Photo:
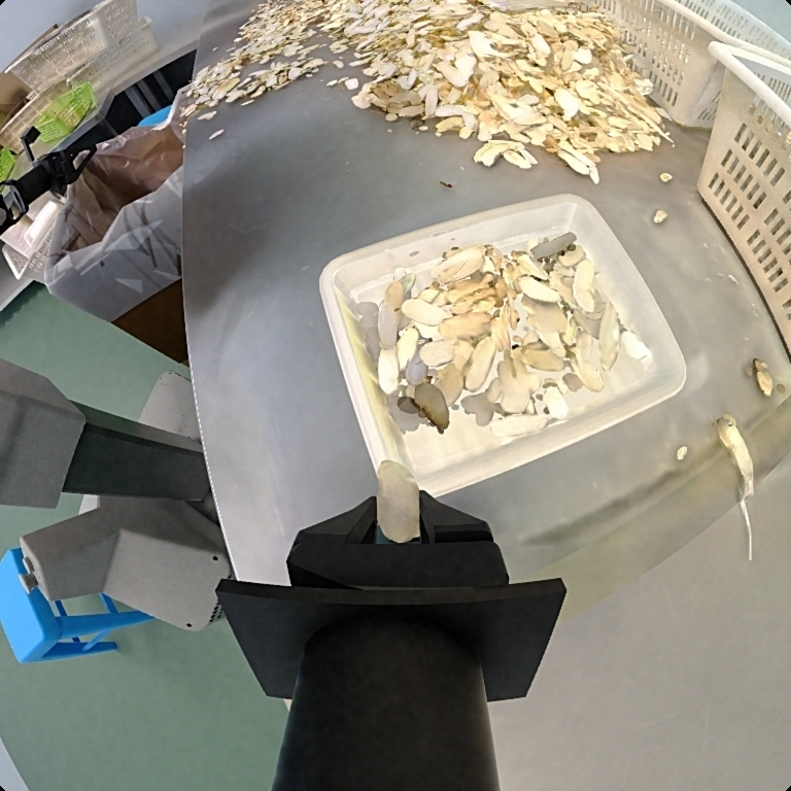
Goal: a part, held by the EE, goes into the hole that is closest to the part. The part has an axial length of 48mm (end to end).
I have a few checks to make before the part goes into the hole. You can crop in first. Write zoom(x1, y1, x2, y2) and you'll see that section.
zoom(340, 420, 480, 560)
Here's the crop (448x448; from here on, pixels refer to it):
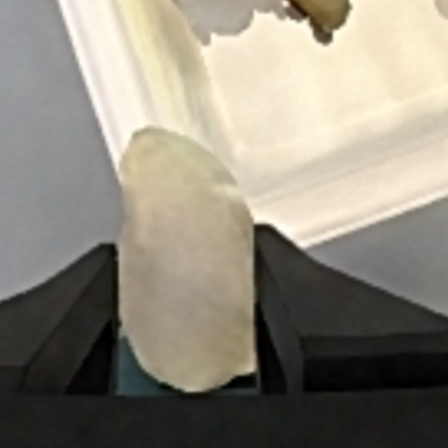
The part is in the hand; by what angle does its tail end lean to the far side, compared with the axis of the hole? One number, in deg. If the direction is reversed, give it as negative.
+9
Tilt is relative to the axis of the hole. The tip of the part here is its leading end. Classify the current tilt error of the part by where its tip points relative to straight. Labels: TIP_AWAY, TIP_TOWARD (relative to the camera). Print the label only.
TIP_TOWARD
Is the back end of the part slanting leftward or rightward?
It slants rightward.
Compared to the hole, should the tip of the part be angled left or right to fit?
Right.
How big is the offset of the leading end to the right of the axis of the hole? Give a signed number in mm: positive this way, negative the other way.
-5.4
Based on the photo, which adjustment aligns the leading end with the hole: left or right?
Right
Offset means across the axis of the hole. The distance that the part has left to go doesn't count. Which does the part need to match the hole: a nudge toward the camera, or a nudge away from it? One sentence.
It needs a nudge away from the camera.
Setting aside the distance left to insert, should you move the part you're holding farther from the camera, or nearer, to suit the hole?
Farther
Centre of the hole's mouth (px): (235, 381)
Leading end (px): (204, 390)
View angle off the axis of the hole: 55°
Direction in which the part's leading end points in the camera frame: [0.14, 0.99, 0.08]
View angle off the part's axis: 64°
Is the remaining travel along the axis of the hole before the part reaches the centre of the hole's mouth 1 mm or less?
Yes
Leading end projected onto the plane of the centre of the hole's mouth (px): (205, 394)
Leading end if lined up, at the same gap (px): (234, 377)
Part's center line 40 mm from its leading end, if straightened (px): (166, 188)
